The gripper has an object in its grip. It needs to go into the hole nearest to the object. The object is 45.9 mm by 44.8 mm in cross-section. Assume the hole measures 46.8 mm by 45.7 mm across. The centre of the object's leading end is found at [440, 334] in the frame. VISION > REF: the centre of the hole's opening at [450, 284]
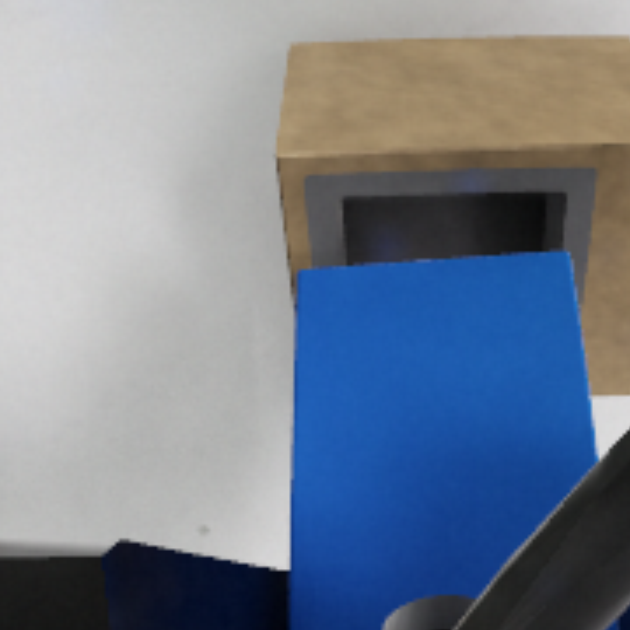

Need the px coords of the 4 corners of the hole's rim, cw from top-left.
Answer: [333, 197], [567, 191], [551, 360], [347, 367]
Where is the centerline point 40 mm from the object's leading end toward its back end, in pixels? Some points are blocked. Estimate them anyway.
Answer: [451, 543]
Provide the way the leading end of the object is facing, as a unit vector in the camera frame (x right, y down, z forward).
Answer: [-0.01, -0.83, 0.55]
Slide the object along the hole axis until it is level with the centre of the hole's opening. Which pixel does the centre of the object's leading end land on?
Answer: [433, 233]
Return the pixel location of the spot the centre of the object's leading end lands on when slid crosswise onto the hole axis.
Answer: [458, 386]
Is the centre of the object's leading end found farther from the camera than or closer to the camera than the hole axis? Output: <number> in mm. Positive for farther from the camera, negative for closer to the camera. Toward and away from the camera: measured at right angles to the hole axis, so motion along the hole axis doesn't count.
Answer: -13.9
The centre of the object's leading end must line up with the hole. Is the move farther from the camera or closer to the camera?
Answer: farther
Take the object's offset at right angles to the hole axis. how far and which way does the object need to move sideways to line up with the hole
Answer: 2.7 mm right
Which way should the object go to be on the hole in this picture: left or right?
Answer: right
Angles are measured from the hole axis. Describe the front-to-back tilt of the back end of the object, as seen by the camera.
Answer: Leaning away from the camera
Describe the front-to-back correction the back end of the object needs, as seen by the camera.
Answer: Leaning toward the camera
